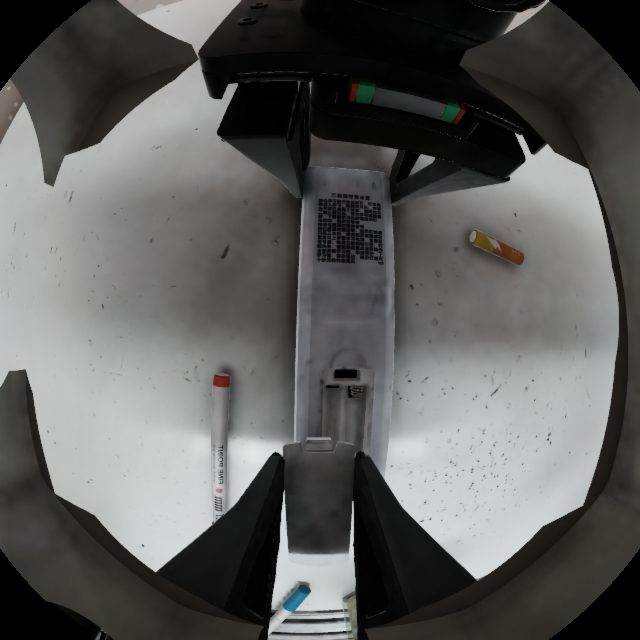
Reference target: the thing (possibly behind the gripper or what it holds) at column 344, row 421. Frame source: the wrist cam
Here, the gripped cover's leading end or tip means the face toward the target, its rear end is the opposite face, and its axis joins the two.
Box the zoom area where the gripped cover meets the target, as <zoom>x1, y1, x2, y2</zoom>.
<zoom>140, 240, 500, 600</zoom>
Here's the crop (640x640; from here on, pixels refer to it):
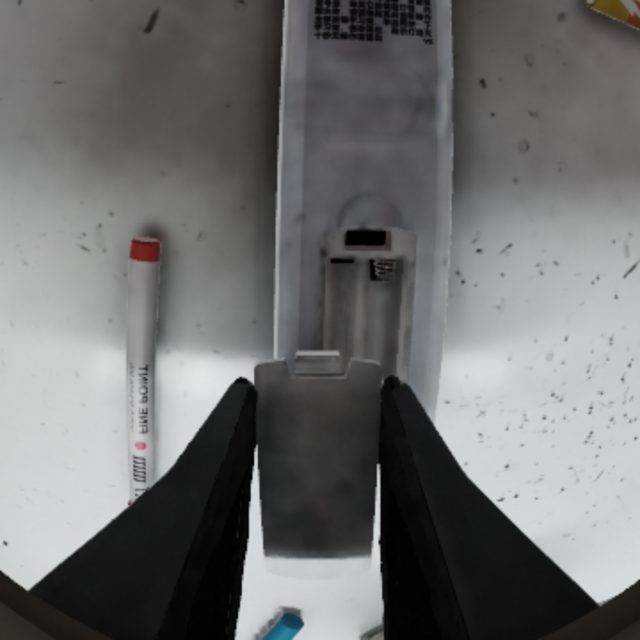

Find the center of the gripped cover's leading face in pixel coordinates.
[317, 353]

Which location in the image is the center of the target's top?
[362, 322]

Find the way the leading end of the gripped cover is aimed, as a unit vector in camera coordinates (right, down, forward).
[-0.02, 0.09, 1.00]

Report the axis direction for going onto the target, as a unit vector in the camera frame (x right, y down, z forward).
[-0.06, 0.03, 1.00]

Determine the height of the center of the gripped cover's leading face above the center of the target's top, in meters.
0.0251 m

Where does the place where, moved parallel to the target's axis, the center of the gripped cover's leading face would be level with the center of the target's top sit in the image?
[312, 316]

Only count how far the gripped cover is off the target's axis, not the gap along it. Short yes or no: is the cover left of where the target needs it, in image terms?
Yes

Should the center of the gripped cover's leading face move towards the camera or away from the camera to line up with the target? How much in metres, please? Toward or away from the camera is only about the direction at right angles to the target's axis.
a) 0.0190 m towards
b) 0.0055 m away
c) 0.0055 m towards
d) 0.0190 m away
b

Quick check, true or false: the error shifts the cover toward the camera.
True
